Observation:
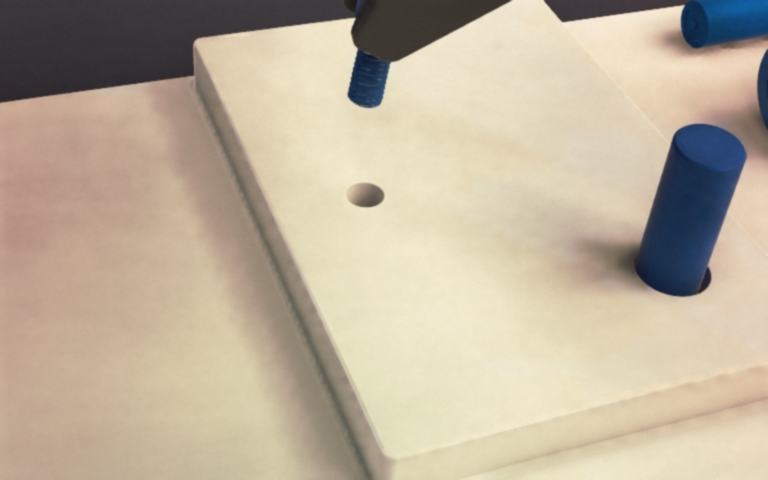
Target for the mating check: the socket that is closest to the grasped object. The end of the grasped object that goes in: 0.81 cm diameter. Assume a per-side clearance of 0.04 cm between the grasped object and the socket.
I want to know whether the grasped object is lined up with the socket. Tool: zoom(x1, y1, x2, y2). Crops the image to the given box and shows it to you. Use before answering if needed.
zoom(260, 30, 470, 240)
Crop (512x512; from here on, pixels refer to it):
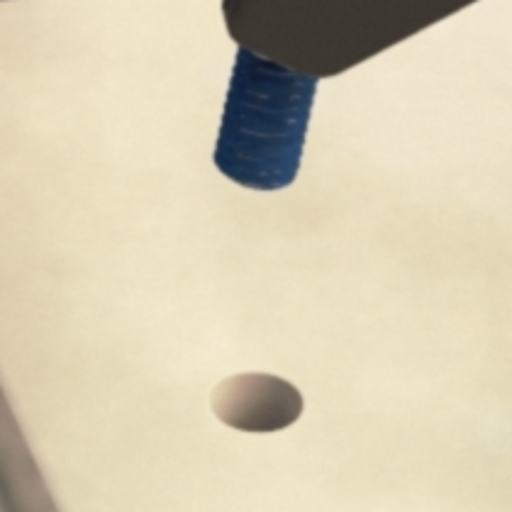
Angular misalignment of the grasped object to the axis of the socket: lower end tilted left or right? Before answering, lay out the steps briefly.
Lower end at (254, 167)
10 mm back along its center line: (276, 76)
If it were straight, that would be at (261, 75)
The difference has a component of 15.0 px right
At about 11.28 px/mm, that's 15.0 / 11.28 = 1.3 mm
Its top leans asin(1.3 / 10) = 7° that way, so its lower end points left
So: Left
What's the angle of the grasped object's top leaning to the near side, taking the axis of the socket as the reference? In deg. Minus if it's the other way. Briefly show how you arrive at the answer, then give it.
Lower end at (254, 167)
10 mm back along its center line: (276, 76)
If it were straight, that would be at (261, 75)
The difference has a component of 0.8 px to the far side
At about 6.25 px/mm, that's 0.8 / 6.25 = 0.1 mm
Its top leans asin(0.1 / 10) = 1° that way, so its lower end points to the near side
So: -1
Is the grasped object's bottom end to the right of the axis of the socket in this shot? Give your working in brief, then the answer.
Lower end at (254, 167), socket at (255, 400)
Gap along the axis ≈ 27.6 mm
Pushed straight in, it lands at (237, 401)
Its miss has a component of 17.9 px left
Scale that way ≈ 10.3 px/mm
Offset = 17.9 / 10.3 = 1.7 mm
So: No
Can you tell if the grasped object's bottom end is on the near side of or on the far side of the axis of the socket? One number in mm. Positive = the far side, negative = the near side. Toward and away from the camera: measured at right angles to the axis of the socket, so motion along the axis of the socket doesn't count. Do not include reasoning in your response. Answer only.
-0.3
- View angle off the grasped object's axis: 56 deg
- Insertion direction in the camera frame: [-0.07, 0.75, 0.66]
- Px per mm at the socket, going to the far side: 6.5
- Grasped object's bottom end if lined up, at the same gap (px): (273, 167)
